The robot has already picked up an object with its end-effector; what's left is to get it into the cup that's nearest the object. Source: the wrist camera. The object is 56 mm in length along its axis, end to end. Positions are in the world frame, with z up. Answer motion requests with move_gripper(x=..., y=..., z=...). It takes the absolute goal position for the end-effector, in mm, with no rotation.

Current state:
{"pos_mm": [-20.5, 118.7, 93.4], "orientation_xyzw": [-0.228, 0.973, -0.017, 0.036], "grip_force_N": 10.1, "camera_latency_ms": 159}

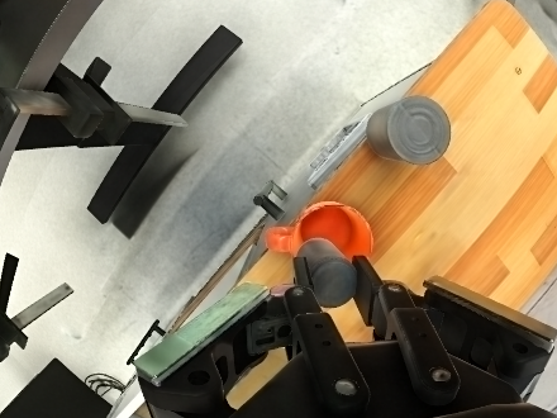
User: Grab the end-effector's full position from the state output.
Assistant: [-20.5, 118.7, 93.4]

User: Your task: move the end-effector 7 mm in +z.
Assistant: move_gripper(x=-20.5, y=118.7, z=100.4)
